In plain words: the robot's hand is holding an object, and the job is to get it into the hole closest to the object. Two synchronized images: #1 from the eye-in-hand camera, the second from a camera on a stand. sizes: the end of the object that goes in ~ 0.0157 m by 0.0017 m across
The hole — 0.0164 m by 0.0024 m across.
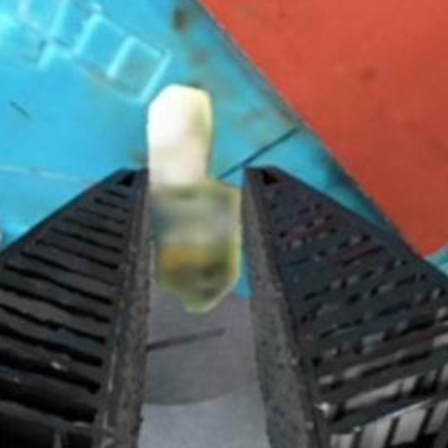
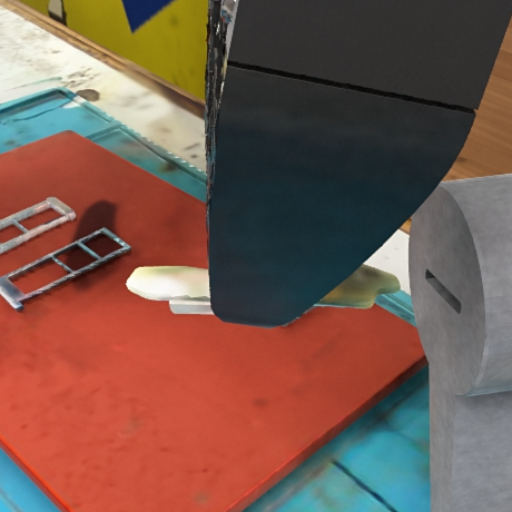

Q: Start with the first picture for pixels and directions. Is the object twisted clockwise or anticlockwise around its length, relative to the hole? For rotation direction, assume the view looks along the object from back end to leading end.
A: Clockwise
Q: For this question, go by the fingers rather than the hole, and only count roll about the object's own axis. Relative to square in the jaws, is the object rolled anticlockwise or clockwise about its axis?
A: Anticlockwise
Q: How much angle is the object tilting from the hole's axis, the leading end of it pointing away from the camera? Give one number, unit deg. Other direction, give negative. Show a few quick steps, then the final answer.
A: Leading end at (202, 311)
30 mm back along its center line: (179, 172)
If it were straight, that would be at (180, 162)
The difference has a component of 9.1 px nearer to the camera
At about 2.67 px/mm, that's 9.1 / 2.67 = 3.4 mm
Its back end leans asin(3.4 / 30) = 7° that way, so its leading end points further from the camera
Final answer: 7
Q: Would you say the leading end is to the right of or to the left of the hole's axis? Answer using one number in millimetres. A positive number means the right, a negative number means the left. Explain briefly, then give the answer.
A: Leading end at (202, 311), hole at (182, 340)
Gap along the axis ≈ 6.0 mm
Pushed straight in, it lands at (205, 337)
Its miss has a component of 23.8 px to the right
Scale that way ≈ 5.42 px/mm
Offset = 23.8 / 5.42 = 4.4 mm
Final answer: 4.4
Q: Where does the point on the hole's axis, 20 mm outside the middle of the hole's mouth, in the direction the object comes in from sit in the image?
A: (167, 248)
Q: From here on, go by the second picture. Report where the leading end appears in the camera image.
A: (399, 282)
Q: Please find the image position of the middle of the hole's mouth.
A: (442, 290)
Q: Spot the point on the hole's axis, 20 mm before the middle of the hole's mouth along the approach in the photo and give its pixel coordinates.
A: (324, 306)
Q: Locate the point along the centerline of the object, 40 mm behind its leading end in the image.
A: (161, 289)
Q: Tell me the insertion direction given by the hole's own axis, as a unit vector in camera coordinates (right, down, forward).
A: [0.98, -0.13, 0.12]
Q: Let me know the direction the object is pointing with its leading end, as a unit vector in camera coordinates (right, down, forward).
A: [0.98, -0.04, 0.19]
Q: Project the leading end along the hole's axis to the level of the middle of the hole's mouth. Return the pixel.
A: (433, 277)
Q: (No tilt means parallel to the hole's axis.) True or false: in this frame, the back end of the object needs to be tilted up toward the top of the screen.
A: False
